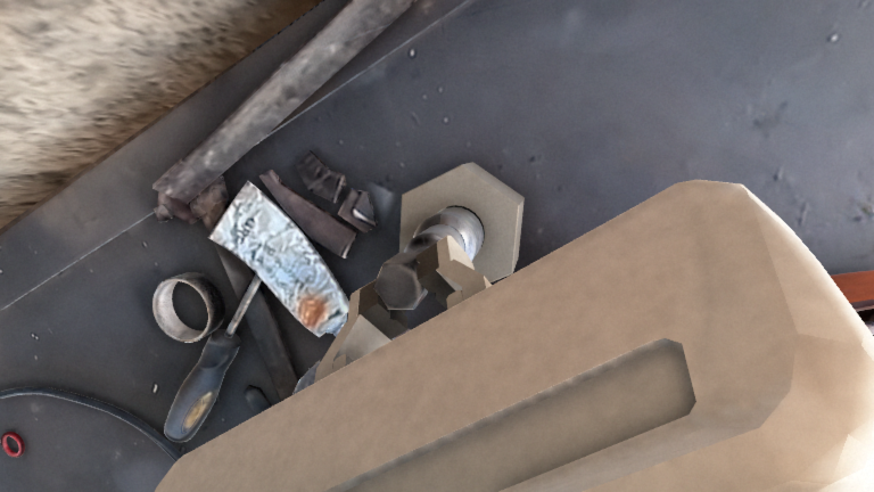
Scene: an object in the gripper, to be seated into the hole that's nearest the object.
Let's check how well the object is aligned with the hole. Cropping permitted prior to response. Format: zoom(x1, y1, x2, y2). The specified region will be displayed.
zoom(350, 170, 500, 320)
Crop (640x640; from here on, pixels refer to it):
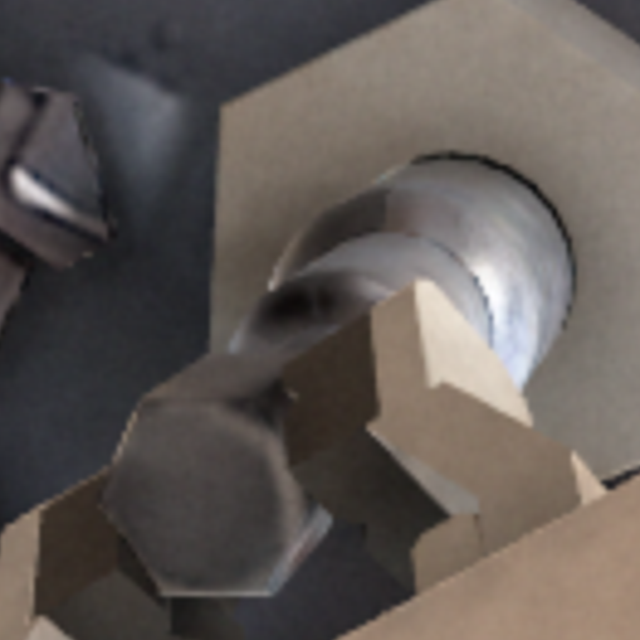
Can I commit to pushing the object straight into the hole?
Yes. It's lined up and straight, so guide it straight in.
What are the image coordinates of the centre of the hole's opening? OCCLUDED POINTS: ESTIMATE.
[454, 273]
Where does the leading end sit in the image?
[452, 278]
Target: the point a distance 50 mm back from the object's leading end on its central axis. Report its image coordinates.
[367, 353]
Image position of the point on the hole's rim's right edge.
[576, 278]
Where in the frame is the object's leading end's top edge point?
[453, 158]
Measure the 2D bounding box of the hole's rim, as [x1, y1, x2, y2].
[336, 151, 576, 391]
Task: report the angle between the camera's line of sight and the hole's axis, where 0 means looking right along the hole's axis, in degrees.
15.4°
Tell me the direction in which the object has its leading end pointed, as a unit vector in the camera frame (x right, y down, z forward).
[0.22, -0.19, 0.96]
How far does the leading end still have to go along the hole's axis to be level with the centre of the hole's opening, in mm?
3.1 mm
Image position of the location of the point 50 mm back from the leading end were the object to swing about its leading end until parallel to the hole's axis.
[361, 357]
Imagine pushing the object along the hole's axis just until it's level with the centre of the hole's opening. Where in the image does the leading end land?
[456, 273]
